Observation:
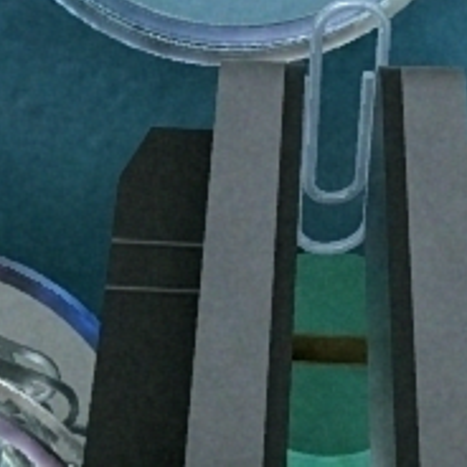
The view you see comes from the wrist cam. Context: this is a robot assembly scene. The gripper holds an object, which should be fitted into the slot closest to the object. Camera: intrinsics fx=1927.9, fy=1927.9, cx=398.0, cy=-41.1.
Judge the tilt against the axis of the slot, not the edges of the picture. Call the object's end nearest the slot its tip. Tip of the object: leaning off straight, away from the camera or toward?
Toward
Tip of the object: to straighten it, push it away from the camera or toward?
Away
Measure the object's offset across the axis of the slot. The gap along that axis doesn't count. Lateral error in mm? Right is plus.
-0.6 mm
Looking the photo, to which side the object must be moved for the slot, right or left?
Right
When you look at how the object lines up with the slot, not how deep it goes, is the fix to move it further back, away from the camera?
Yes
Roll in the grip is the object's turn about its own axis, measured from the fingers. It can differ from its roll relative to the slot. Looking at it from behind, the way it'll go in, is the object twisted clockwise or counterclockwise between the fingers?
counterclockwise
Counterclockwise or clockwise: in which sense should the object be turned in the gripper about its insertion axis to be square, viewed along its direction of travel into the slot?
Clockwise
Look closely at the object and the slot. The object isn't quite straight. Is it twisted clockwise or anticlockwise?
anticlockwise
